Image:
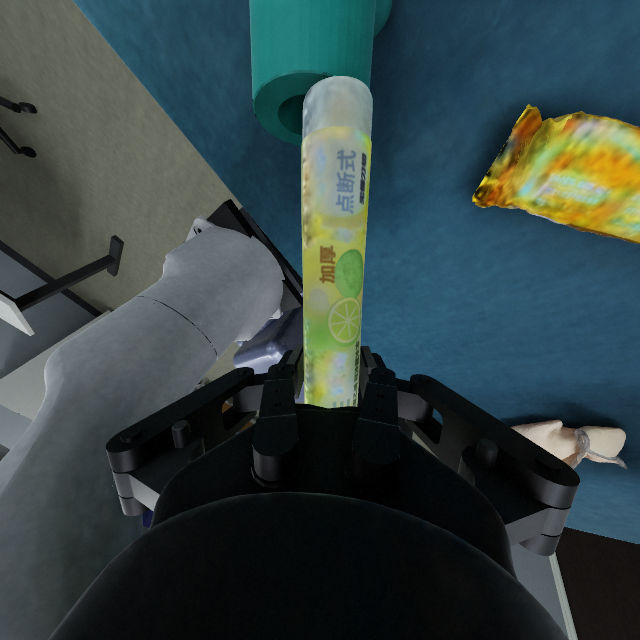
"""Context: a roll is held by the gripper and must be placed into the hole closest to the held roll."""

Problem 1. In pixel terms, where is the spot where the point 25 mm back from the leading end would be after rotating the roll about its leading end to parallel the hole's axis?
(335, 157)
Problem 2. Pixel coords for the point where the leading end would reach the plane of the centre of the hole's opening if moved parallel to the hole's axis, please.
(337, 97)
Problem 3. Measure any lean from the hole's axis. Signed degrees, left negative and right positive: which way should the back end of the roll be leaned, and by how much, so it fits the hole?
-2°
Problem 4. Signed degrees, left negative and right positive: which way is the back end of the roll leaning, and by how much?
+2°
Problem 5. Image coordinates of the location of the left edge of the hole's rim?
(278, 117)
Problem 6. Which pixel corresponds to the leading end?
(337, 102)
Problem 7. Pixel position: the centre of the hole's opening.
(311, 119)
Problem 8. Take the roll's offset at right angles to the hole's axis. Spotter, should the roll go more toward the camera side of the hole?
No
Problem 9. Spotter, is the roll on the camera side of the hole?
Yes
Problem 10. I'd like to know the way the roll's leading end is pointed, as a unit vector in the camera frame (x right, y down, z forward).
[0.01, -0.97, -0.25]
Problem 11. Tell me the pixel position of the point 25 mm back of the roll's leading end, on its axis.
(336, 157)
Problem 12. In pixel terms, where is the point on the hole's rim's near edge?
(309, 94)
